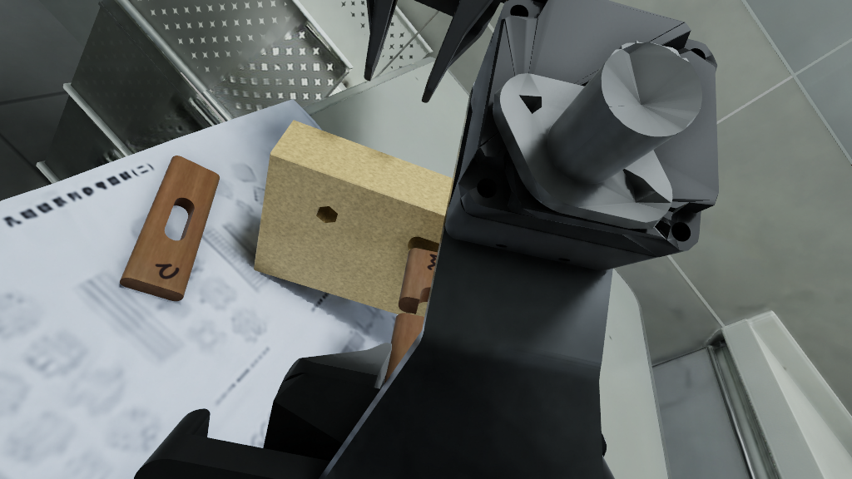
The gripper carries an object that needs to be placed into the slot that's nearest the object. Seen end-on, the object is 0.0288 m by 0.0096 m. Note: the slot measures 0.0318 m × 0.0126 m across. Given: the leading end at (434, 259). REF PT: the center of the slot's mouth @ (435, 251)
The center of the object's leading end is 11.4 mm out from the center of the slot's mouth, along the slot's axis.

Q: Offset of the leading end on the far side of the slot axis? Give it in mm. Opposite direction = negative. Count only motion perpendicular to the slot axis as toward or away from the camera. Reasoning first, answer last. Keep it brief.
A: Leading end at (434, 259), slot at (435, 251)
Gap along the axis ≈ 11.4 mm
Pushed straight in, it lands at (436, 245)
Its miss has a component of 6.2 px nearer to the camera
Scale that way ≈ 1.32 px/mm
Offset = 6.2 / 1.32 = 4.7 mm
Answer: -4.7

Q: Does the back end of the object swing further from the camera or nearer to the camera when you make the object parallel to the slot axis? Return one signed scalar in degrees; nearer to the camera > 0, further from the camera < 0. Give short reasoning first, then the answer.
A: Leading end at (434, 259)
10 mm back along its center line: (433, 270)
If it were straight, that would be at (432, 272)
The difference has a component of 1.8 px nearer to the camera
At about 1.36 px/mm, that's 1.8 / 1.36 = 1.3 mm
Its back end leans asin(1.3 / 10) = 7° that way, so its leading end points further from the camera
Answer: -7

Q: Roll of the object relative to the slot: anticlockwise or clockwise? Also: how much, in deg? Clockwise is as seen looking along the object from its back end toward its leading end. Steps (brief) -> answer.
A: Across its leading end, its midline runs from (408, 253) to (460, 264)
Matched to the slot, that would run from (409, 250) to (459, 268)
So it's rolled about 9° anticlockwise
Answer: 9° anticlockwise

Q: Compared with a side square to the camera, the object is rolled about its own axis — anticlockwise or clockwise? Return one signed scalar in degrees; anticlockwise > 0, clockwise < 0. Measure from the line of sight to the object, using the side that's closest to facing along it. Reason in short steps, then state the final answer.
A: Across its leading end, its midline runs from (408, 253) to (460, 264)
Square to the camera, that would run from (407, 256) to (461, 262)
So it's rolled about 7° clockwise
Answer: -7

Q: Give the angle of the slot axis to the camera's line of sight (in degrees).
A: 43

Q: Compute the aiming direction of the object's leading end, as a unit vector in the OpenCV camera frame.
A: [0.08, -0.55, 0.83]

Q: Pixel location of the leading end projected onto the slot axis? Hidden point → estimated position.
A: (433, 265)
